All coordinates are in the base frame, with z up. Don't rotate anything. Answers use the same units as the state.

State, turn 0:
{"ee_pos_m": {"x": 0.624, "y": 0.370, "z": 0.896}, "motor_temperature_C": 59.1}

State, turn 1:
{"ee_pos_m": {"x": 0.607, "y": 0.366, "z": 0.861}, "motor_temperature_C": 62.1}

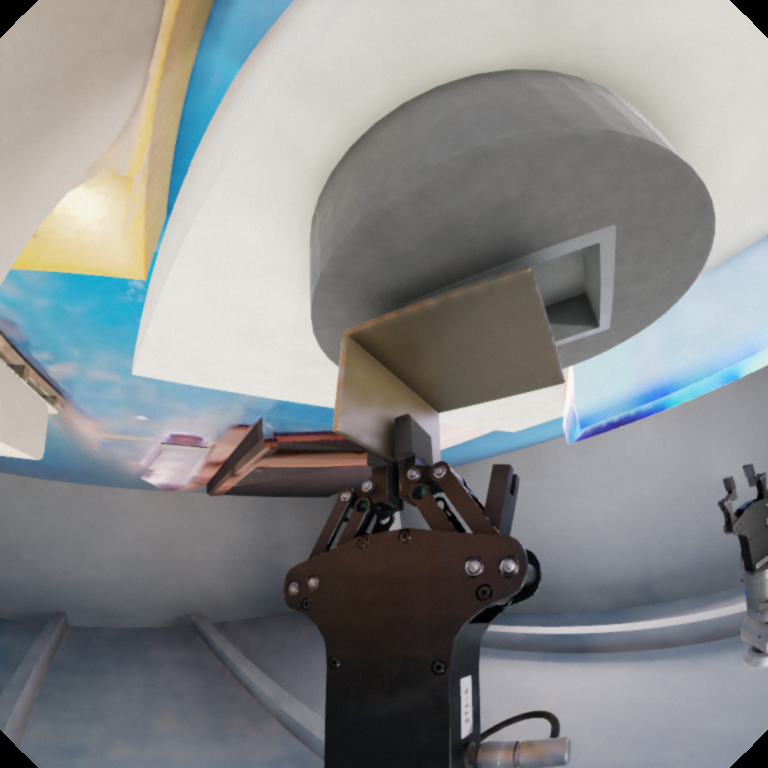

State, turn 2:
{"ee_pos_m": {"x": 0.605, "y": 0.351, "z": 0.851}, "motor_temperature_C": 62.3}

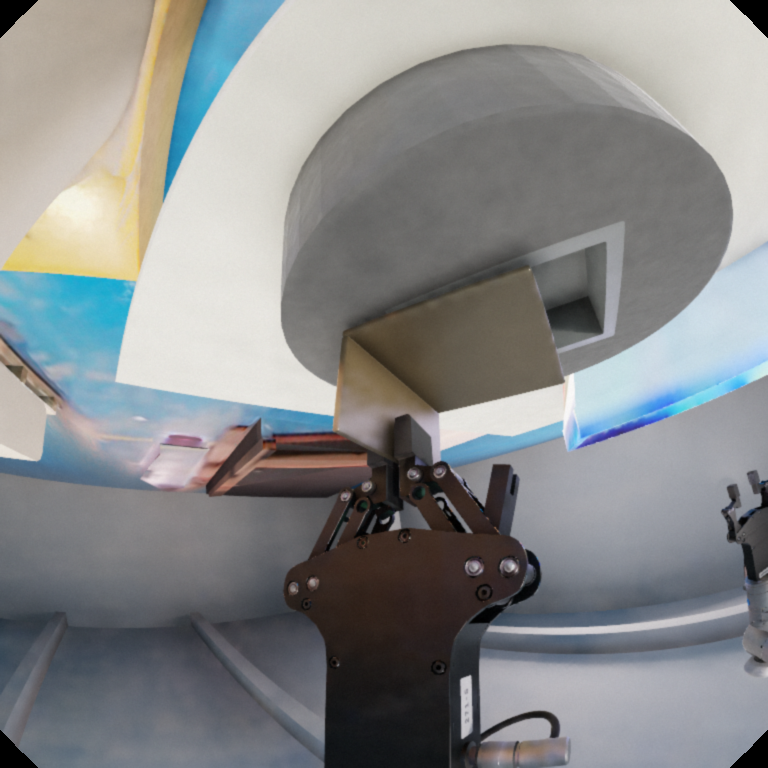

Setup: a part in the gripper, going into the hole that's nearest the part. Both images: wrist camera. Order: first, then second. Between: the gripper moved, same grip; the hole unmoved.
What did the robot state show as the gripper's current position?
{"x": 0.605, "y": 0.351, "z": 0.851}
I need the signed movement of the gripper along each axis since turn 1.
{"x": -0.002, "y": -0.015, "z": -0.010}
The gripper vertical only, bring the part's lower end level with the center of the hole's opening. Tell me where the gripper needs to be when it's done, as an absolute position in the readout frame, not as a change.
{"x": 0.605, "y": 0.351, "z": 0.840}
